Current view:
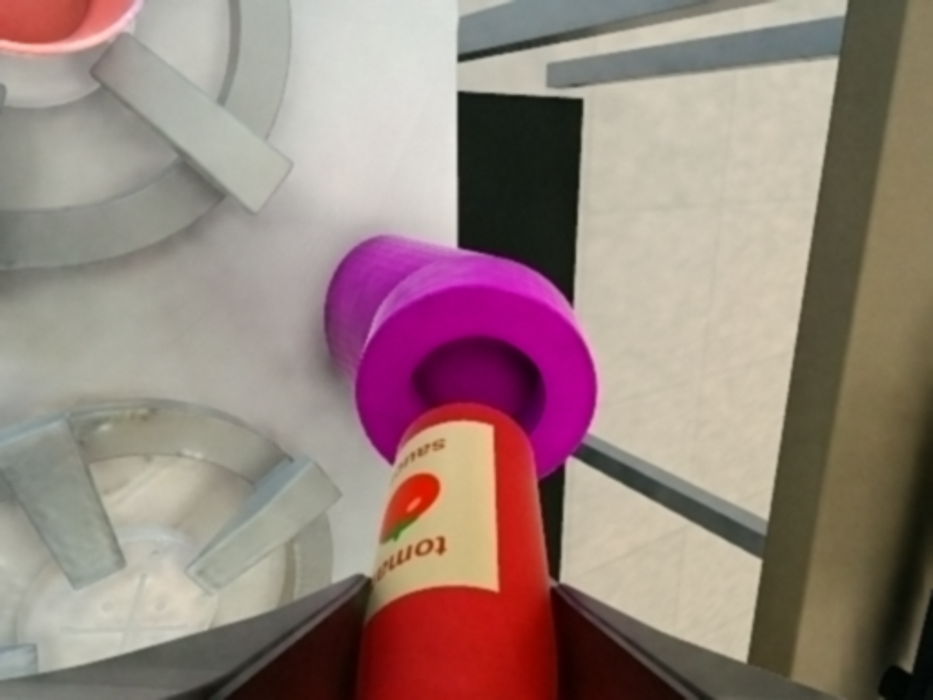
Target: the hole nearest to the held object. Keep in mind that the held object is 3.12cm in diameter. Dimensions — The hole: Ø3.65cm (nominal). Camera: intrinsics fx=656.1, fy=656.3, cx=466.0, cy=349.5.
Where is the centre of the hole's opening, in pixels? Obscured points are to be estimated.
[476, 399]

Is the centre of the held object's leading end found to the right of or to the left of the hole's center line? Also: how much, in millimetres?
2.8 mm left

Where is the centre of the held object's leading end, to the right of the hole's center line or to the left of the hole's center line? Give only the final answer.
Left

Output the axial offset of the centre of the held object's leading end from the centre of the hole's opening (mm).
24.5

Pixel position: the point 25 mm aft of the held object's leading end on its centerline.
[462, 533]

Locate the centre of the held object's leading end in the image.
[465, 459]

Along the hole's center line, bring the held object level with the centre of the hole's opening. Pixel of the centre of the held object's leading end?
[465, 404]

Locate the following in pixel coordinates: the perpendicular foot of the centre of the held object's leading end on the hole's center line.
[477, 453]

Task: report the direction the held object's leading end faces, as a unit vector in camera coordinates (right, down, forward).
[0.02, -0.43, 0.90]

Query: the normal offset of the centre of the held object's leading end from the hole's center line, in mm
3.2
